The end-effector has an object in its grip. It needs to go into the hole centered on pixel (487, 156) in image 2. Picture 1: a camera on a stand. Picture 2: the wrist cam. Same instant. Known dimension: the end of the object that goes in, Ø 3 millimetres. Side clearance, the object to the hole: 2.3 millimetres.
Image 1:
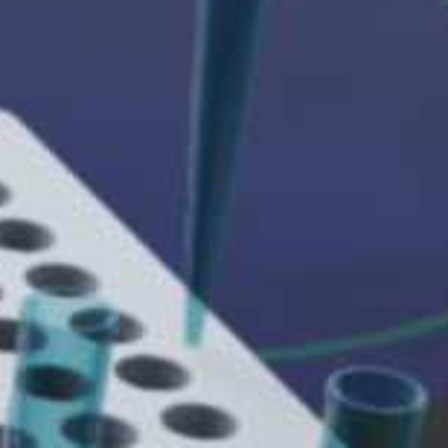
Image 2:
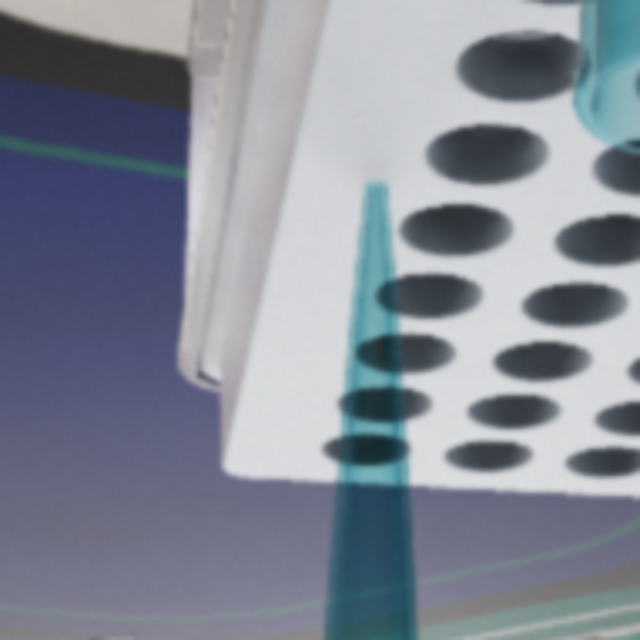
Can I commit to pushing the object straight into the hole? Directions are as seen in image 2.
Not yet. Swing the object's back end 2° closer to the camera, pivoting on its leading end. Move the object 7 mm right and 3 mm closer to the camera. Then guide it straight in.
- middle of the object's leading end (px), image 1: [191, 345]
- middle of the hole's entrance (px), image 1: [153, 372]
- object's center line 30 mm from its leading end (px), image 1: [225, 60]
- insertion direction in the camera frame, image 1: [-0.10, 0.90, 0.41]
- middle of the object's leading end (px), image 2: [376, 186]
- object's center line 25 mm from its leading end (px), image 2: [371, 573]
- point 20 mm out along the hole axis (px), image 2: [489, 468]
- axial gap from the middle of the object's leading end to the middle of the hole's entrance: 0 mm
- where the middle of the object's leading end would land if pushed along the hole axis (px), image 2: [376, 182]
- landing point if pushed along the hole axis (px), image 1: [191, 347]
